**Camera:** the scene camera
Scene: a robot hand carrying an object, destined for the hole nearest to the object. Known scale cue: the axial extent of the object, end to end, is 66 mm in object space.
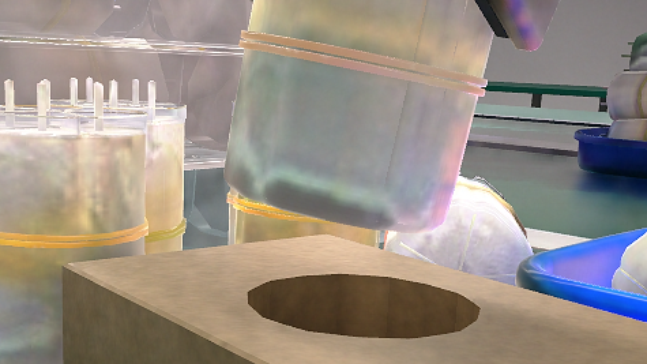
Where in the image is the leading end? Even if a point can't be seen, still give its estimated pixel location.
(331, 205)

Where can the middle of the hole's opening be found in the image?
(361, 302)

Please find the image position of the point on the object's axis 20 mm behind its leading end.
(357, 86)

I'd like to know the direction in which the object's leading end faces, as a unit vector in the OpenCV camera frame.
[-0.20, 0.96, 0.20]

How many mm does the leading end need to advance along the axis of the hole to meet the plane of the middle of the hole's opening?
16.1 mm

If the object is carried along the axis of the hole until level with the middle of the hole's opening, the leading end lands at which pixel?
(326, 297)

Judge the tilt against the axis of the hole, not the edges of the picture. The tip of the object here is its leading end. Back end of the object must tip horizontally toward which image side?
Left

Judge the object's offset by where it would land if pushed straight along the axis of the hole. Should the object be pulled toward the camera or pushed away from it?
pulled

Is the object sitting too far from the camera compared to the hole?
Yes

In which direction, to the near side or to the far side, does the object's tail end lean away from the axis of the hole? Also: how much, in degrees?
1 deg to the far side
